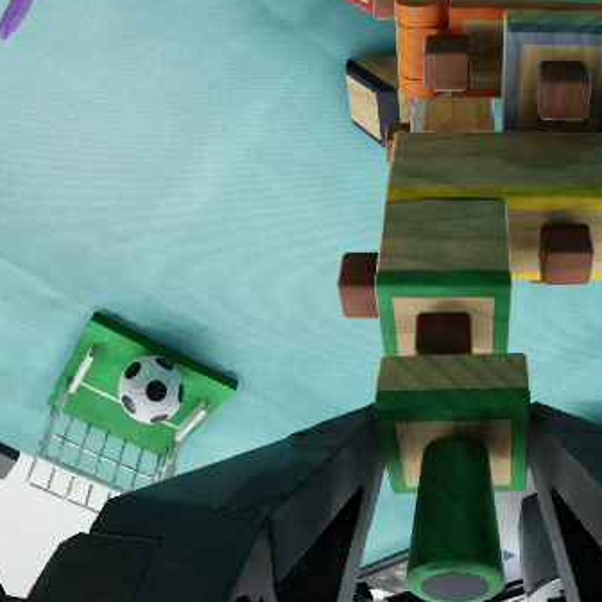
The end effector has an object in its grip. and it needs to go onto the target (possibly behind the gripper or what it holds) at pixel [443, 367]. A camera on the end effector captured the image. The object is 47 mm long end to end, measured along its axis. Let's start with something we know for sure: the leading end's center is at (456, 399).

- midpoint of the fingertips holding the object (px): (456, 413)
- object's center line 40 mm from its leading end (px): (455, 555)
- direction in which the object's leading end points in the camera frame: [-0.02, -0.68, 0.73]
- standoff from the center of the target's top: 8 mm
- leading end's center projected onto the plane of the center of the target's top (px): (456, 373)

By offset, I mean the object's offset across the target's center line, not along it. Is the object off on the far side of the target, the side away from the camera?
Yes

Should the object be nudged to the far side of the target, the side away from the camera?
No

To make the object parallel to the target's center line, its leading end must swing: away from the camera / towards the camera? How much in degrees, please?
towards, 5°

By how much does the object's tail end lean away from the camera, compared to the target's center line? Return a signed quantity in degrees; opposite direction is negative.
-5

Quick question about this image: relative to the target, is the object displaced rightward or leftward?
It's displaced rightward.

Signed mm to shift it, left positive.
3 mm

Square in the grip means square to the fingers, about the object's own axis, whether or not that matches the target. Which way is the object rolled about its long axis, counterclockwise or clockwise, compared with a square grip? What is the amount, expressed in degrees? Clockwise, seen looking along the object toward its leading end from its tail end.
counterclockwise, 2°

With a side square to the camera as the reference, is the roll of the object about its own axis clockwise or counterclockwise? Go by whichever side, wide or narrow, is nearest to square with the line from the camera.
counterclockwise
